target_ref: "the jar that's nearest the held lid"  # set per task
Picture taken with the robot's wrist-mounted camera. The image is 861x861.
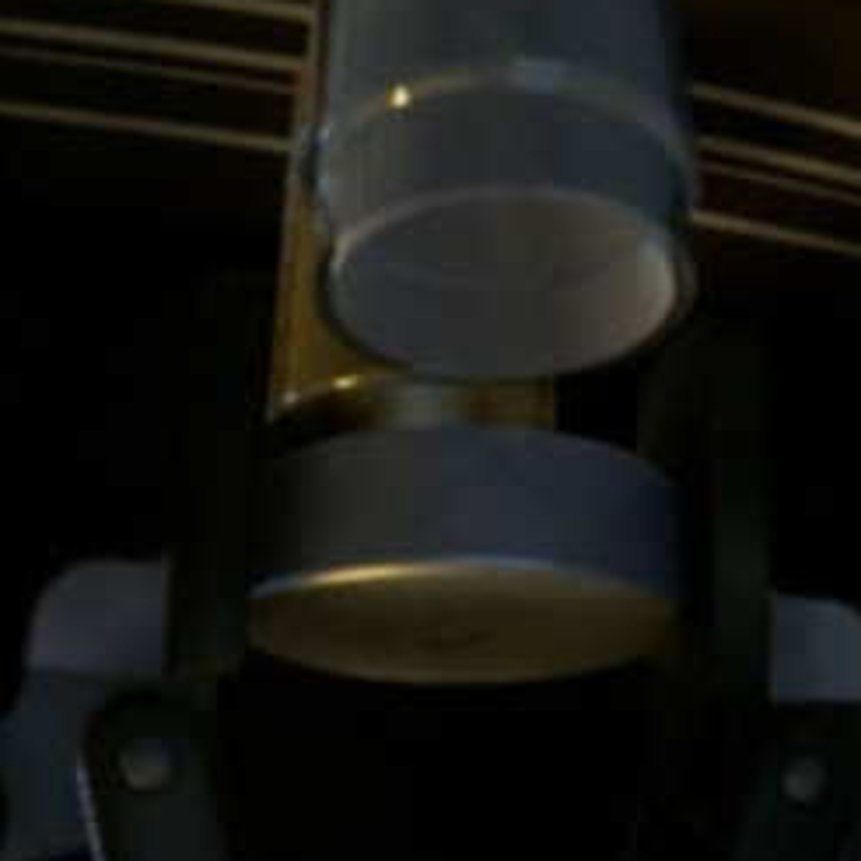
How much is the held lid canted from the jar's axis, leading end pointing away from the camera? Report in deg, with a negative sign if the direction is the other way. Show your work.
If it were straight, the held lid would be seen about 69° from end-on
It's seen about 70° from end-on
Its tail end leans 70 - 69 = 1° away from the camera, so its leading end points towards the camera
Answer: -1

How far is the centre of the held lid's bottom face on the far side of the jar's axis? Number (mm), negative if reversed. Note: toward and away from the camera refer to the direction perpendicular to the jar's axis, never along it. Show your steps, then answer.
Leading end at (458, 512), jar at (500, 208)
Gap along the axis ≈ 30.9 mm
Pushed straight on, it lands at (459, 255)
Its miss has a component of 47.1 px away from the camera
Scale that way ≈ 5.15 px/mm
Offset = 47.1 / 5.15 = 9.1 mm
Answer: 9.1

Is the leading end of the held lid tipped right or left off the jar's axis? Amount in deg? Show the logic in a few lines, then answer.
Leading end at (458, 512)
10 mm back along its center line: (457, 608)
If it were straight, that would be at (457, 607)
The difference has a component of 0.4 px right
At about 10.19 px/mm, that's 0.4 / 10.19 = 0.0 mm
Its tail end leans asin(0.0 / 10) = 0° that way
Answer: 0°

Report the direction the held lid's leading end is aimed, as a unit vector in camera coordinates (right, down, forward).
[0.03, -0.91, 0.42]
